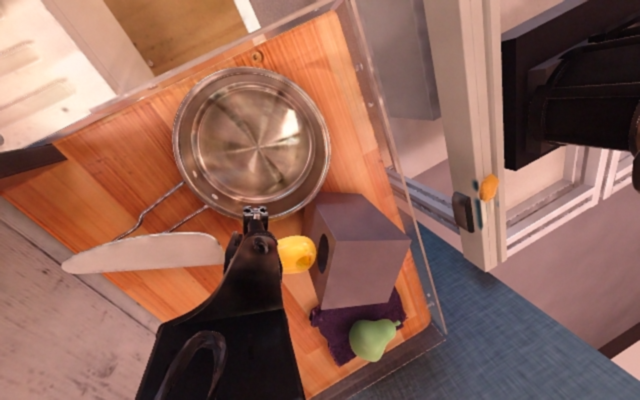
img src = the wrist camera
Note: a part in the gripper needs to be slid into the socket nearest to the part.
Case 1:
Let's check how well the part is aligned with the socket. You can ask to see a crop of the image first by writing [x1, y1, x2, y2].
[170, 120, 370, 320]
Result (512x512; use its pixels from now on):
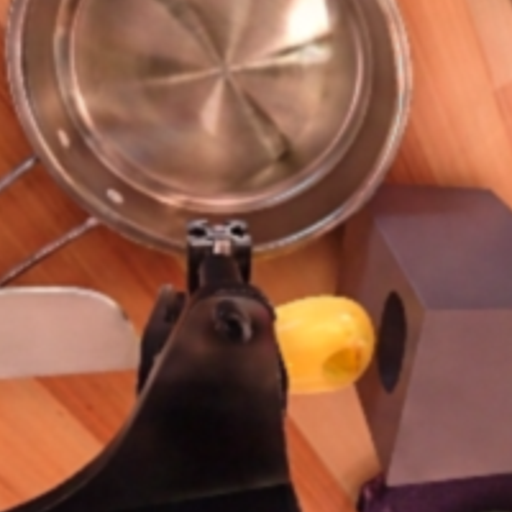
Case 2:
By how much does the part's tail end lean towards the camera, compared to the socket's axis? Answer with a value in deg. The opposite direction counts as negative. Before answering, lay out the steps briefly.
If it were straight, the part would be seen about 73° from end-on
It's seen about 74° from end-on
Its tail end leans 74 - 73 = 1° further from the camera, so its leading end points nearer to the camera
So: -1
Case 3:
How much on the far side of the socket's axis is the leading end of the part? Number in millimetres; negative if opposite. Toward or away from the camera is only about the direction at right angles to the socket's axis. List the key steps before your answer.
Leading end at (372, 342), socket at (390, 342)
Gap along the axis ≈ 1.4 mm
Pushed straight in, it lands at (377, 342)
Its miss has a component of 13.2 px further from the camera
Scale that way ≈ 1.17 px/mm
Offset = 13.2 / 1.17 = 11.3 mm
So: 11.3
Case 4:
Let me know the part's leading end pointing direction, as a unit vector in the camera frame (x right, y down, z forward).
[0.96, 0.05, 0.28]
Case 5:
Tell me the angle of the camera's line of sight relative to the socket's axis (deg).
71°
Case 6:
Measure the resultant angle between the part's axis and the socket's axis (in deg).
2°
